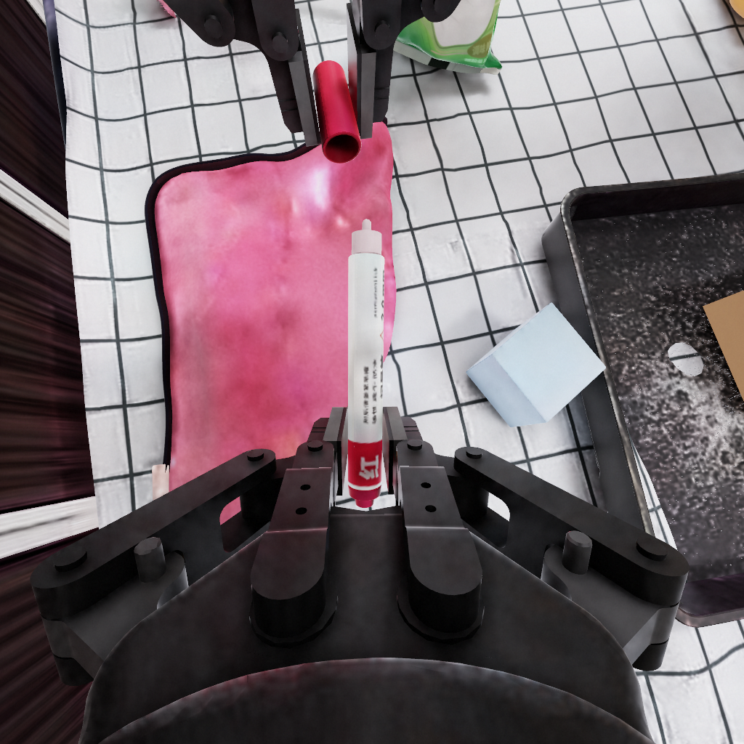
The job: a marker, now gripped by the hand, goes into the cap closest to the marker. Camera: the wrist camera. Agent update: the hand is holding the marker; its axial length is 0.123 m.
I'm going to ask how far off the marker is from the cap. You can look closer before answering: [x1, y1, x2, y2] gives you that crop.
[250, 30, 560, 340]
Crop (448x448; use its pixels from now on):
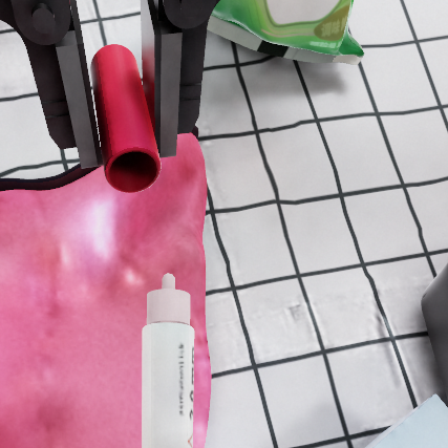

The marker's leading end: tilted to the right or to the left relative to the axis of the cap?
Right

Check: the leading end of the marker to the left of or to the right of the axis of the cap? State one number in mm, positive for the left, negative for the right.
-4.5

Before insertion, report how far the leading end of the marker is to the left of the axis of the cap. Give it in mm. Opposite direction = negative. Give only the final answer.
-4.5

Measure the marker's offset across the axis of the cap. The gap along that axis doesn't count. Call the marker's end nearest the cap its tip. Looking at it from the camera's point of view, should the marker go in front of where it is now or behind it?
front

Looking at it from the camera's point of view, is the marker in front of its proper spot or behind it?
behind

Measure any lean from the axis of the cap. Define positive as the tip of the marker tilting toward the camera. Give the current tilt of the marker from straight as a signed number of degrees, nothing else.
15.0
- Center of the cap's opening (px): (133, 171)
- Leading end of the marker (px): (168, 273)
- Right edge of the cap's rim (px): (157, 166)
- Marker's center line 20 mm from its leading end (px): (168, 345)
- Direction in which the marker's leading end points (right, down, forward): [0.01, -1.00, -0.10]
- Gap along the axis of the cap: 30.0 mm
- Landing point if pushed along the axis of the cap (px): (151, 182)
